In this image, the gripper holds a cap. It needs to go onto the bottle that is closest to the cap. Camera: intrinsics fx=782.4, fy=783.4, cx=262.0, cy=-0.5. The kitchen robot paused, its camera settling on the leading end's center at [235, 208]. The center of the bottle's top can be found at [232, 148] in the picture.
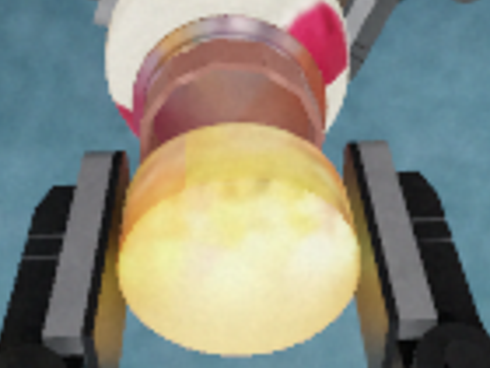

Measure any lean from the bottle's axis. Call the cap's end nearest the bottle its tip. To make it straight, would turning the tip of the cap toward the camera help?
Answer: No
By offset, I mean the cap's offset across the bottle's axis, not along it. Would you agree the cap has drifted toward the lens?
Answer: No
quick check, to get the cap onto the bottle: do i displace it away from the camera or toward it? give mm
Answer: toward the camera, 9 mm
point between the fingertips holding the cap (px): [238, 207]
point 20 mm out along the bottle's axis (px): [235, 211]
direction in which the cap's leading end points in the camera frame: [-0.05, -0.43, 0.90]
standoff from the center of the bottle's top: 4 mm
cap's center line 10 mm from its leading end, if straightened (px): [237, 241]
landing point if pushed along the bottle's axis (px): [234, 194]
